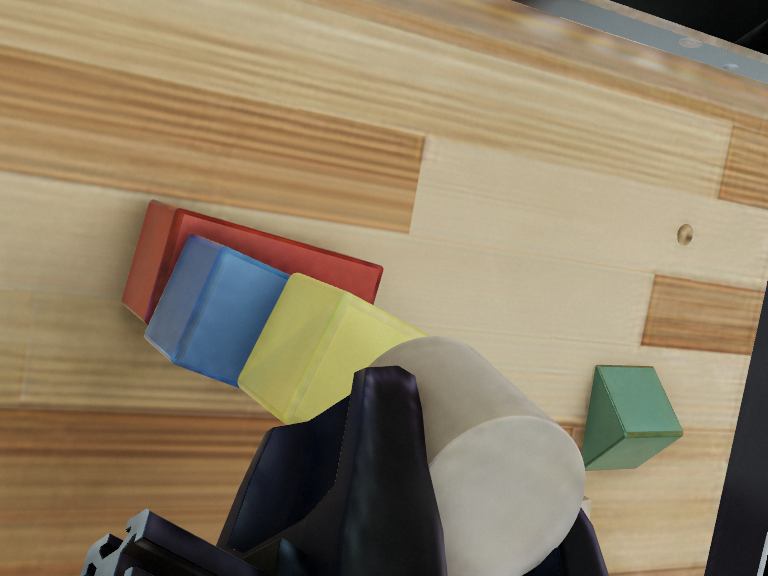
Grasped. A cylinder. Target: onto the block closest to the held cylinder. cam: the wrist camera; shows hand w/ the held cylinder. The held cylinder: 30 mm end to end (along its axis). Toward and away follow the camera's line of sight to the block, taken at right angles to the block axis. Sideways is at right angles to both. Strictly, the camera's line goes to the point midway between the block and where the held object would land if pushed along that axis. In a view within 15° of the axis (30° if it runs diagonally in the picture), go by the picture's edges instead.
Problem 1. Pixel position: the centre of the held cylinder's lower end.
(421, 411)
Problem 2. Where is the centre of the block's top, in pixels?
(373, 384)
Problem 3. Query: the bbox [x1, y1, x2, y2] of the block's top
[282, 292, 457, 471]
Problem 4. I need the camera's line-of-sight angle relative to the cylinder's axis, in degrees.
35 degrees
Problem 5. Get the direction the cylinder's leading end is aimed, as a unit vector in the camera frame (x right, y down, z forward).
[-0.34, -0.32, 0.88]
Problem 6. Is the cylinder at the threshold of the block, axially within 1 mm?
No
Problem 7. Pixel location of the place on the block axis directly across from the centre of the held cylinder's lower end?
(453, 429)
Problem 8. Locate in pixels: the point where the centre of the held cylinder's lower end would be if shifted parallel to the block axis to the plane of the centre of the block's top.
(344, 368)
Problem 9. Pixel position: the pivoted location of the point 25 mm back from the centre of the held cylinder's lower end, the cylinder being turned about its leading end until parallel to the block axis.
(507, 460)
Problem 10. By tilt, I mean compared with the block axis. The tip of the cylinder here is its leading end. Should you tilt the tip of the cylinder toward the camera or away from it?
toward
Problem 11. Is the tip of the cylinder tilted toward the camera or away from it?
away
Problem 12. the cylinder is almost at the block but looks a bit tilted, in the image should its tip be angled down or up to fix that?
its tip should be angled down.
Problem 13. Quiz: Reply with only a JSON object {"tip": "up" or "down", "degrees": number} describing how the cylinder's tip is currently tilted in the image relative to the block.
{"tip": "up", "degrees": 12}
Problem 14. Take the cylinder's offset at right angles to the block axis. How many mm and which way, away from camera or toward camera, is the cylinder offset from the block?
8 mm toward the camera.
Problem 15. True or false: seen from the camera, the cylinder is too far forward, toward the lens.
True
